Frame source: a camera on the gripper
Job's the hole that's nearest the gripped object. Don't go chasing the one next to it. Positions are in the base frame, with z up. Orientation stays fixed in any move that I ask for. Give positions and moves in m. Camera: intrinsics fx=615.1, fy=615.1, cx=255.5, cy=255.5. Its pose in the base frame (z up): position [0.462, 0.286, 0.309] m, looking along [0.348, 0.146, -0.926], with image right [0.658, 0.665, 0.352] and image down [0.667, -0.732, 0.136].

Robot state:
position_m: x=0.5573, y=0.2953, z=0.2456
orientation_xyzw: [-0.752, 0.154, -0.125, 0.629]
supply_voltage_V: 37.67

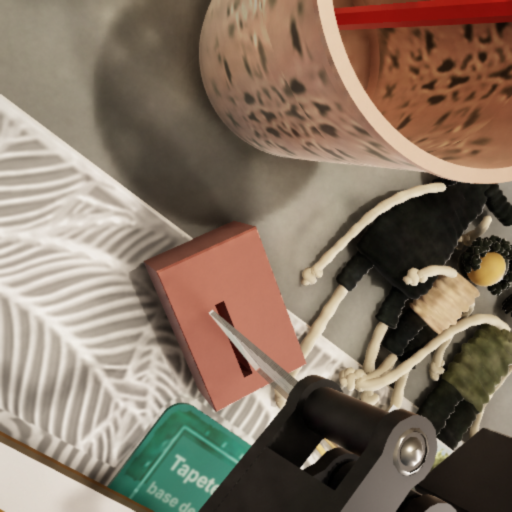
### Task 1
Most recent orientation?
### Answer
[-0.752, 0.154, -0.125, 0.629]
